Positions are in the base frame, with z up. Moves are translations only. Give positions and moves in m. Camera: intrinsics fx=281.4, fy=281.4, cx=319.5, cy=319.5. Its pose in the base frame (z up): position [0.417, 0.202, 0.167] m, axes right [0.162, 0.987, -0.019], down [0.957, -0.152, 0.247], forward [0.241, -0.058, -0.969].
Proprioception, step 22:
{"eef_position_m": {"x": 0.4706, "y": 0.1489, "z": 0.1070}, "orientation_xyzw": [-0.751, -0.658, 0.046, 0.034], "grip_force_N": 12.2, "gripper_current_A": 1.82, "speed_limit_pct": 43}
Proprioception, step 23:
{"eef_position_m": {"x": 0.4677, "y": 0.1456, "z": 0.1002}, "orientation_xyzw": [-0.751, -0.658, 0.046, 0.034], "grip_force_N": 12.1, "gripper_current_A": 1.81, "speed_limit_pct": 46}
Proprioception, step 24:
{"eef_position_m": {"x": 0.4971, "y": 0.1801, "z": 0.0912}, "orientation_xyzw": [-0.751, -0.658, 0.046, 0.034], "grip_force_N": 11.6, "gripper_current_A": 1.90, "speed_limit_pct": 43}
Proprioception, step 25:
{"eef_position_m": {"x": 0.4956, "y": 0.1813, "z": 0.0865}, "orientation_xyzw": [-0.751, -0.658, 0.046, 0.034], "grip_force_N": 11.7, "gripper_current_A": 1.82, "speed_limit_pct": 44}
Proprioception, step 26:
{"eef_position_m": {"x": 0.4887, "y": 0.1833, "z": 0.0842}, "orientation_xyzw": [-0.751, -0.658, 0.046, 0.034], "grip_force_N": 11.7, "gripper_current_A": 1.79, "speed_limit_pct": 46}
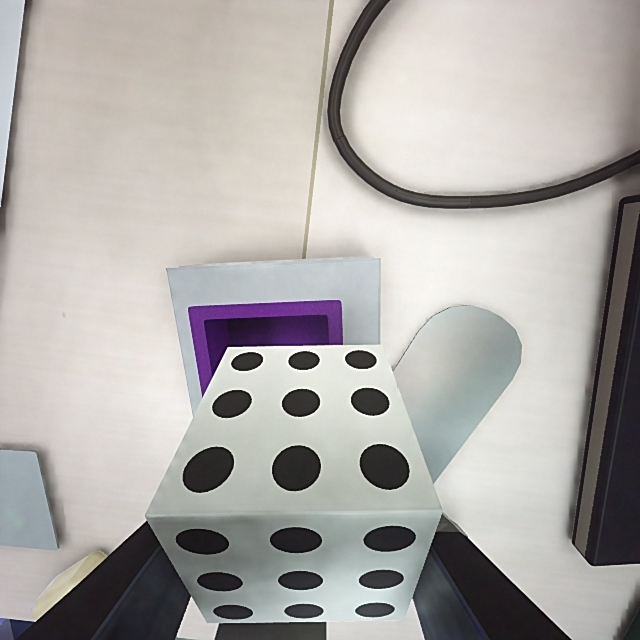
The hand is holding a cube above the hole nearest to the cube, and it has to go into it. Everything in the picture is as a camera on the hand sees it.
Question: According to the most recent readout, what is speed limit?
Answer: 46%
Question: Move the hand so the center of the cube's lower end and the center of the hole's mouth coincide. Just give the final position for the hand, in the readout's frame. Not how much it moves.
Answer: {"x": 0.4868, "y": 0.1626, "z": 0.0559}
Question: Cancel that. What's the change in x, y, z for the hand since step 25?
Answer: {"x": -0.0069, "y": 0.0020, "z": -0.0023}
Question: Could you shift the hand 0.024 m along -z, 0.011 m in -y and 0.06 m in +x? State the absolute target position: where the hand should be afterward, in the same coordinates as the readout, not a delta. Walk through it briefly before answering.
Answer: Now at {"x": 0.4887, "y": 0.1833, "z": 0.0842}
Move by {"x": 0.0600, "y": -0.0110, "z": -0.0240}
x: 0.4887 + 0.0600 = 0.5487
y: 0.1833 - 0.0110 = 0.1723
z: 0.0842 - 0.0240 = 0.0602
=> {"x": 0.5487, "y": 0.1723, "z": 0.0602}
